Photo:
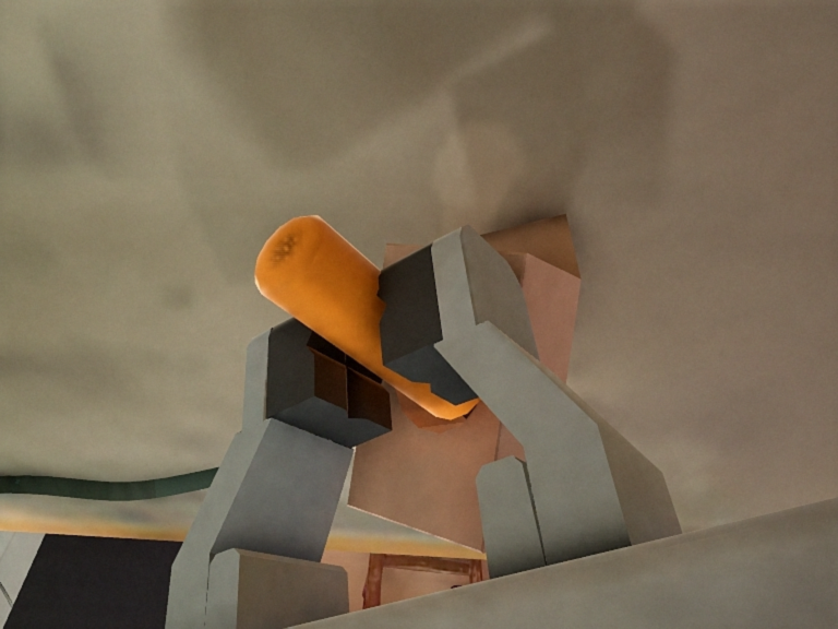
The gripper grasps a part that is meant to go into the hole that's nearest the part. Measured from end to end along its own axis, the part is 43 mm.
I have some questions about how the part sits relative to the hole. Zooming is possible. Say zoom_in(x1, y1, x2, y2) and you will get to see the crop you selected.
zoom_in(200, 150, 610, 560)
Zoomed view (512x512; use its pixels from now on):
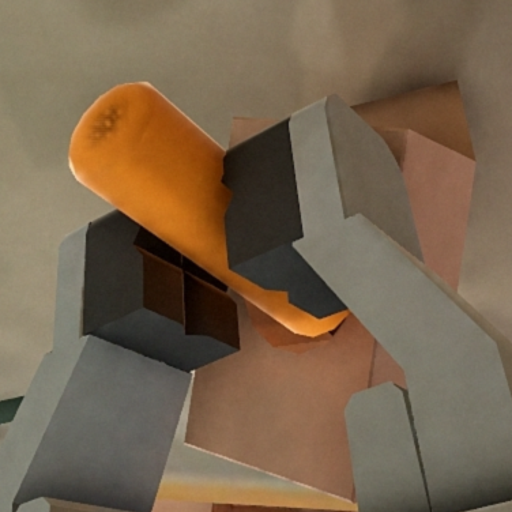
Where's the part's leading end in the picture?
(325, 297)
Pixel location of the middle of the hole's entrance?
(295, 291)
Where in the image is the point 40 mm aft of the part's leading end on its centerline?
(125, 140)
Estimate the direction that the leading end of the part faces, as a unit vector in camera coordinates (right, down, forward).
[0.58, 0.50, 0.64]
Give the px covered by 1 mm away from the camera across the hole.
5.9
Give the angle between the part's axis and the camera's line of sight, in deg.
43°
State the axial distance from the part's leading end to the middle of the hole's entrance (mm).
2.5 mm
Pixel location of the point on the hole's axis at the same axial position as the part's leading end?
(286, 291)
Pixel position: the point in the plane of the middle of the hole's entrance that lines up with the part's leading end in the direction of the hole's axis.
(333, 297)
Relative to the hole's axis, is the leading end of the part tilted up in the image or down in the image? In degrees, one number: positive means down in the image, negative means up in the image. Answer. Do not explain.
26
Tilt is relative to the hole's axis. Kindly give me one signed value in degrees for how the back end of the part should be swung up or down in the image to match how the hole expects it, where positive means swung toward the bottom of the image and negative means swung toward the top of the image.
+26°
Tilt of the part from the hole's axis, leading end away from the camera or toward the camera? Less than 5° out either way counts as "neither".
toward
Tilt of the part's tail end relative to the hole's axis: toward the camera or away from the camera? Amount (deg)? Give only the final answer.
away, 9°
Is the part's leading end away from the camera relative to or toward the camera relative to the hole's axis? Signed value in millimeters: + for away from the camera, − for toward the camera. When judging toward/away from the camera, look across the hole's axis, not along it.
-6.2
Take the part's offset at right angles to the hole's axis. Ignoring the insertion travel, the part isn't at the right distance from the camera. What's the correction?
Move it farther from the camera.
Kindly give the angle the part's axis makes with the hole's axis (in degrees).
27°
